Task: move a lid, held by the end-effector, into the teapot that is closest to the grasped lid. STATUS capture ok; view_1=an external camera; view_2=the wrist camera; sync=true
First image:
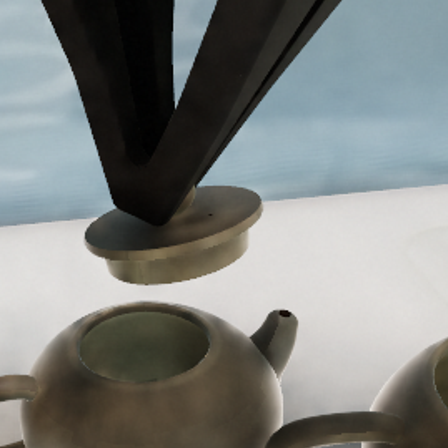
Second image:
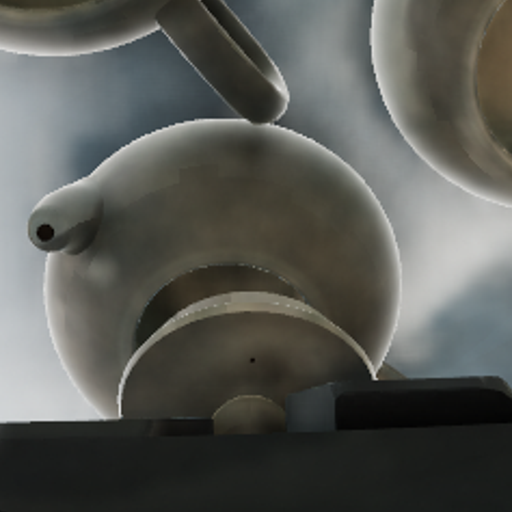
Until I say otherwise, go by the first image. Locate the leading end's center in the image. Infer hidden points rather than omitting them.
[177, 255]
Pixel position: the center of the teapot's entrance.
[142, 341]
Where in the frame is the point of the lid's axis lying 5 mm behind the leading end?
[174, 236]
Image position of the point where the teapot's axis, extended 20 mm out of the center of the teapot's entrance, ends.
[137, 282]
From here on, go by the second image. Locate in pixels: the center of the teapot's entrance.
[227, 349]
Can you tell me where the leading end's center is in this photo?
[247, 369]
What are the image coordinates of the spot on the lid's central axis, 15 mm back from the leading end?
[249, 429]
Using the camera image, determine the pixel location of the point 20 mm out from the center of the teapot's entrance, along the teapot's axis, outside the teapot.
[230, 402]
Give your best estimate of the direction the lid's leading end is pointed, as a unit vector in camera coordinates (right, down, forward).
[-0.09, -0.63, 0.77]
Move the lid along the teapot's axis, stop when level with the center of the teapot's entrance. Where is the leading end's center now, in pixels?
[240, 282]
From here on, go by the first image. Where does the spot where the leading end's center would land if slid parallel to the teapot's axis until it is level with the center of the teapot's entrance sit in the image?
[182, 361]
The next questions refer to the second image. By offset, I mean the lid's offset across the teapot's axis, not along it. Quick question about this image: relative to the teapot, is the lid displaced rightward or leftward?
It's displaced rightward.
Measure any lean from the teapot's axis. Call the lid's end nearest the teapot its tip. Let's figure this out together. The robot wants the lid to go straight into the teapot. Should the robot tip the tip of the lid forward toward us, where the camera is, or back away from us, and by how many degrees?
Back away from us, 10 degrees.
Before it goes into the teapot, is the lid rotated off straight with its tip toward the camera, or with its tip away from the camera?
It's rotated with its tip toward the camera.
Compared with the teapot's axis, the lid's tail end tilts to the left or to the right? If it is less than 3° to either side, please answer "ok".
ok
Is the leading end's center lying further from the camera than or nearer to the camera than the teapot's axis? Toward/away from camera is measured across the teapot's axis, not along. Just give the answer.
Nearer
